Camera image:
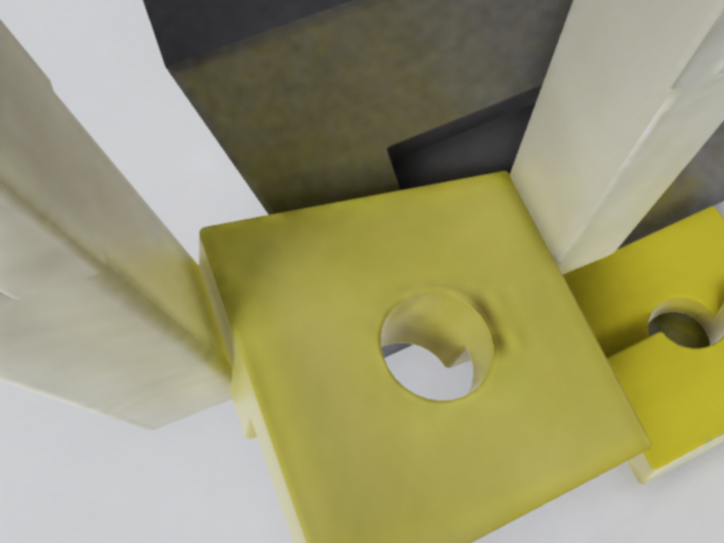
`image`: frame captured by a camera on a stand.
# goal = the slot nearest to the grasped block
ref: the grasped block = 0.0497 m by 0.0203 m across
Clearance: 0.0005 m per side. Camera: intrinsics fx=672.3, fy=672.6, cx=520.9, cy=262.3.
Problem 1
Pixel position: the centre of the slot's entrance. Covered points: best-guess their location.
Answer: [536, 129]
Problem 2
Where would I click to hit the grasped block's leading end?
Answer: [359, 228]
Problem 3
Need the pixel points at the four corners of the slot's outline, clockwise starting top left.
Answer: [386, 147], [675, 31], [654, 115], [410, 219]
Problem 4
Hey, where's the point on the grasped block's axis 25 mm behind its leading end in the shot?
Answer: [419, 365]
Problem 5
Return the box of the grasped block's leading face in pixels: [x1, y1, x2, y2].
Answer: [196, 168, 508, 294]
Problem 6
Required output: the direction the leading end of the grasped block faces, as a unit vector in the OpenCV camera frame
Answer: [-0.44, -0.85, 0.30]
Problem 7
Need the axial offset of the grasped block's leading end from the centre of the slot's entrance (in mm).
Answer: 2.8
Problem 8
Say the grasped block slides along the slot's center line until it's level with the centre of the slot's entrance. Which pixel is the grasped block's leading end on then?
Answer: [353, 215]
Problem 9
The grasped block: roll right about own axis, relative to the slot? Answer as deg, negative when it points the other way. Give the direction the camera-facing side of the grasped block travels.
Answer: 23.3
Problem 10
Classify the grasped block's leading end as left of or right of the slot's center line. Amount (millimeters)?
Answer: 33.9 mm left
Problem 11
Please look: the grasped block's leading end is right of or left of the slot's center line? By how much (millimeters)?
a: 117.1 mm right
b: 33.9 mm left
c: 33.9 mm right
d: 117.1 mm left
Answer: b
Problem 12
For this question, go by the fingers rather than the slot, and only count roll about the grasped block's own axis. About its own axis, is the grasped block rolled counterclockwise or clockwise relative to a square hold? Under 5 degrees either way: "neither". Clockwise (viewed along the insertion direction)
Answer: clockwise
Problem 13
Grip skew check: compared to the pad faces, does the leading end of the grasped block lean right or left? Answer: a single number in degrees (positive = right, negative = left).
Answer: -0.1
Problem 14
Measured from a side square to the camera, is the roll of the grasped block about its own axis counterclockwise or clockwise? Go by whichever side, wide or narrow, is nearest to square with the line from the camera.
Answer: clockwise
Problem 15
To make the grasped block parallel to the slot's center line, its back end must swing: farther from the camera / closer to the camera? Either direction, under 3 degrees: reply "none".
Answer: closer
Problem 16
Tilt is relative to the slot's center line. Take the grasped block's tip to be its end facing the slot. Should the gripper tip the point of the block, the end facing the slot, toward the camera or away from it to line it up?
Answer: Away from it
